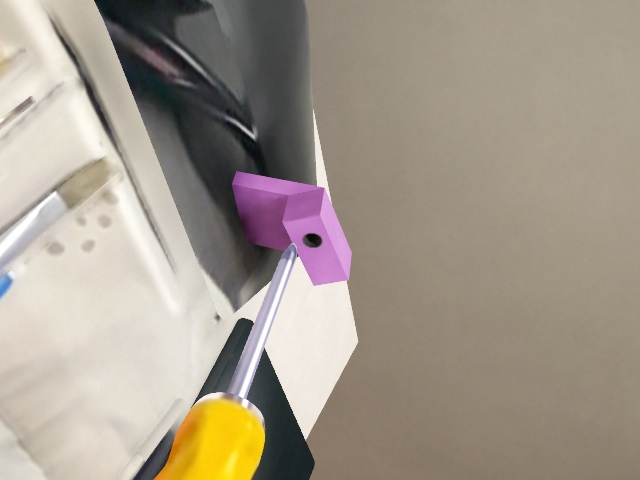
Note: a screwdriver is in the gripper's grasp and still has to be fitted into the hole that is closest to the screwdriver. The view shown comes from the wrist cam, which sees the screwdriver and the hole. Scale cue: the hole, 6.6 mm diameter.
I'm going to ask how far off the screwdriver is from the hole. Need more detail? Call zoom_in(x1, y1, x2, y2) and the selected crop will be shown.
zoom_in(230, 220, 330, 320)
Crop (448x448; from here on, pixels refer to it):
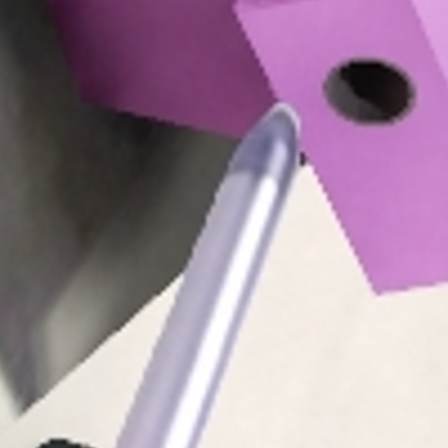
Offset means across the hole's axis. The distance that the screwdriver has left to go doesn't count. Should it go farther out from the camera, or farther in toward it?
Farther in toward the camera, 3 mm.
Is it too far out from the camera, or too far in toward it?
Too far out from the camera, 3 mm.
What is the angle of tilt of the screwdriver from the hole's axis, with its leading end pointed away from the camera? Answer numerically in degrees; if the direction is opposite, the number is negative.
9
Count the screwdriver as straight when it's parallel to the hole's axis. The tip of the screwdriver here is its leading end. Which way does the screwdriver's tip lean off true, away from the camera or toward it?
Away
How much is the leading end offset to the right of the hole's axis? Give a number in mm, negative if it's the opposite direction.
-6
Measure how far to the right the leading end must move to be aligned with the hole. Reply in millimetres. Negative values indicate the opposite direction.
6
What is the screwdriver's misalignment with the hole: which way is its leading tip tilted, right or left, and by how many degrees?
Right, 5 degrees
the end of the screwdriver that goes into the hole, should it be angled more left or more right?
left
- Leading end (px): [285, 114]
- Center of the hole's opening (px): [370, 92]
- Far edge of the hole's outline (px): [364, 121]
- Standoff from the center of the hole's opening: 2 mm
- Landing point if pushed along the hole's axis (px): [288, 100]
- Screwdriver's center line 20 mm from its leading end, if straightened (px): [249, 290]
